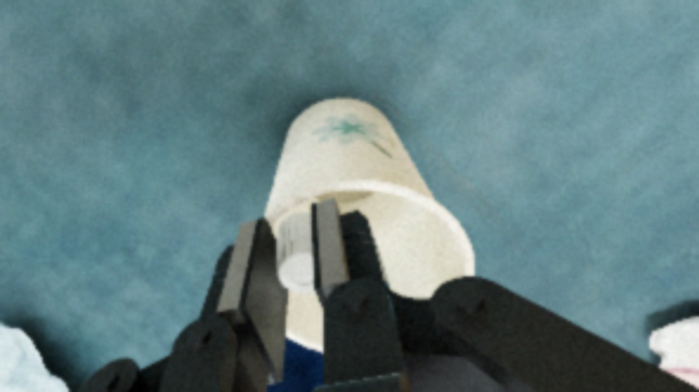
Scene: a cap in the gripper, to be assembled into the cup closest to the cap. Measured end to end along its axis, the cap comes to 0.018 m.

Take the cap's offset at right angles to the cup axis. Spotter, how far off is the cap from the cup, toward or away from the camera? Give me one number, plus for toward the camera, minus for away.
+21.8 mm

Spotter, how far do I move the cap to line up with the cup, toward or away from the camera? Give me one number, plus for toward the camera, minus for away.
-21.8 mm

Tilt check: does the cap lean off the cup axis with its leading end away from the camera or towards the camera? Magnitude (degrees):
0.3° away

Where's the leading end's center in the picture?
(302, 232)

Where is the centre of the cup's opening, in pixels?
(355, 278)

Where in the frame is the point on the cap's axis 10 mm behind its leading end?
(303, 254)

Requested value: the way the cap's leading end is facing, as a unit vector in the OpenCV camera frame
[0.04, -0.41, 0.91]

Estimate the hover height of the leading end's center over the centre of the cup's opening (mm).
3.0

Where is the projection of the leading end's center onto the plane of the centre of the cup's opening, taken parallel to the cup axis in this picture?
(302, 226)
